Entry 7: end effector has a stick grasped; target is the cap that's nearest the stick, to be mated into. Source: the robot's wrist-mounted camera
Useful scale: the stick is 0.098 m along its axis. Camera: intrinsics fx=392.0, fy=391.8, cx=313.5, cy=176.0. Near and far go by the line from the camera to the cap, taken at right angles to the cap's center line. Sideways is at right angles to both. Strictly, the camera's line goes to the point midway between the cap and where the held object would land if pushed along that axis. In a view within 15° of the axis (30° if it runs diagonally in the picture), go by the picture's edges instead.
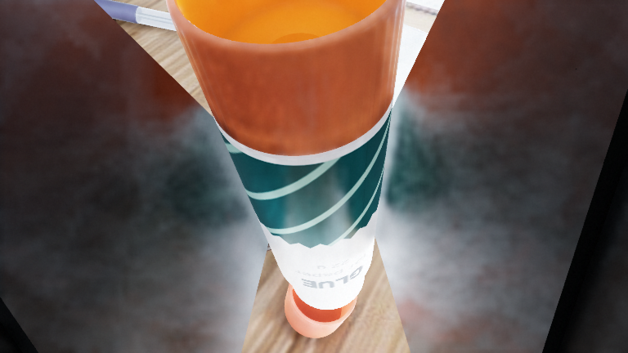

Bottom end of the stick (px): (327,271)
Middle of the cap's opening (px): (323,289)
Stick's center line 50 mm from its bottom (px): (316,192)
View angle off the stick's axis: 19°
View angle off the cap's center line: 19°
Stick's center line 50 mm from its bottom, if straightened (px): (368,191)
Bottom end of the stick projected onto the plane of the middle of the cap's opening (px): (314,297)
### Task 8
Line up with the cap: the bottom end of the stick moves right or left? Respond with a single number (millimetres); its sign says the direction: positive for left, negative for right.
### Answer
-2
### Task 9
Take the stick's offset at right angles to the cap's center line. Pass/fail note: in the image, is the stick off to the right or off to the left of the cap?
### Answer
Off to the left
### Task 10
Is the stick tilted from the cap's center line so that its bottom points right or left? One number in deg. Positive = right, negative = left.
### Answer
11
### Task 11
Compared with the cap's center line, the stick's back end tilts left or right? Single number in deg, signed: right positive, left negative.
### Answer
-11
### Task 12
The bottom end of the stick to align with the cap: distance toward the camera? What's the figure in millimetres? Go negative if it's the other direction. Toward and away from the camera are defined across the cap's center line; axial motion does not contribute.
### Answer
-4
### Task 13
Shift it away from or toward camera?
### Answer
Away
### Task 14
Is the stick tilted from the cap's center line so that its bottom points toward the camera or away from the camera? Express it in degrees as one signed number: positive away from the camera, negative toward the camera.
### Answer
6
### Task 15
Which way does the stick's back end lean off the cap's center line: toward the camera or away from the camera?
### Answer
Toward
